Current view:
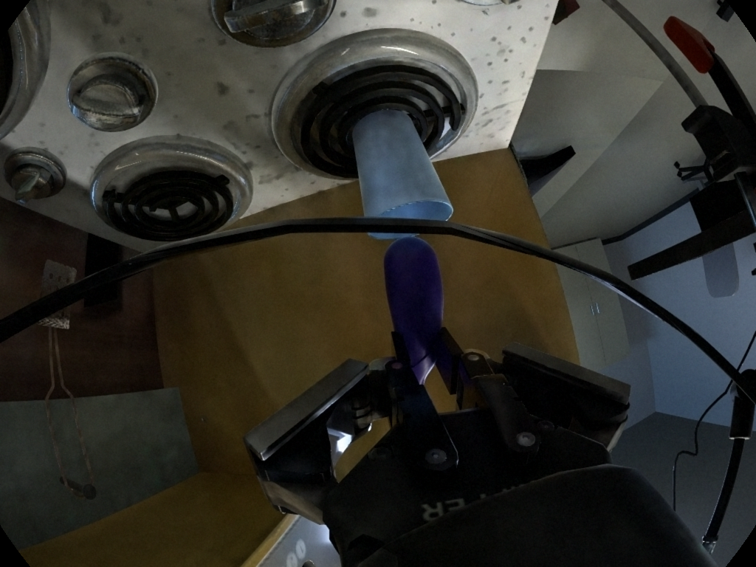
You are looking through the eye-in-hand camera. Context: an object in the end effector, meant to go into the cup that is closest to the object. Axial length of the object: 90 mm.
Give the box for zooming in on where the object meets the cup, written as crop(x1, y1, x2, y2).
crop(240, 130, 540, 430)
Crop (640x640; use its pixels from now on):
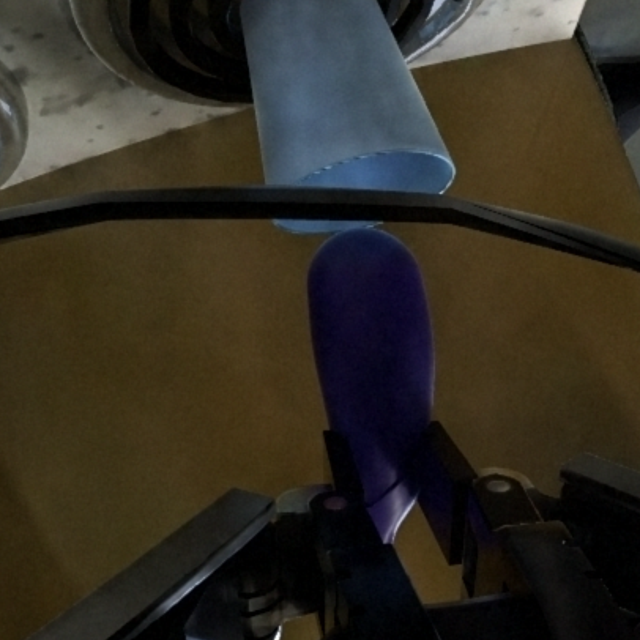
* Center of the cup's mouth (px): (363, 196)
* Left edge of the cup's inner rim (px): (275, 221)
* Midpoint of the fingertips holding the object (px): (380, 453)
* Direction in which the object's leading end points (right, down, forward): [-0.12, -0.99, 0.03]
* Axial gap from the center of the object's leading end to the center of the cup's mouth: 5 mm
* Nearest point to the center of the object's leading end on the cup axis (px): (368, 214)
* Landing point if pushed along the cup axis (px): (351, 210)
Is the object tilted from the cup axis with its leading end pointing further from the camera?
No
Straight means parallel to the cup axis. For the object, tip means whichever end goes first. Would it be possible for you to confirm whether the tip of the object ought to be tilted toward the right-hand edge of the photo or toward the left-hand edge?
It ought to be tilted toward the left-hand edge.
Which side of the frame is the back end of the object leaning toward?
Left
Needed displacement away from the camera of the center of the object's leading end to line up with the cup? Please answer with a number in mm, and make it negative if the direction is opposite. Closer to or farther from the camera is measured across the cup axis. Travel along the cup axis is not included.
-8
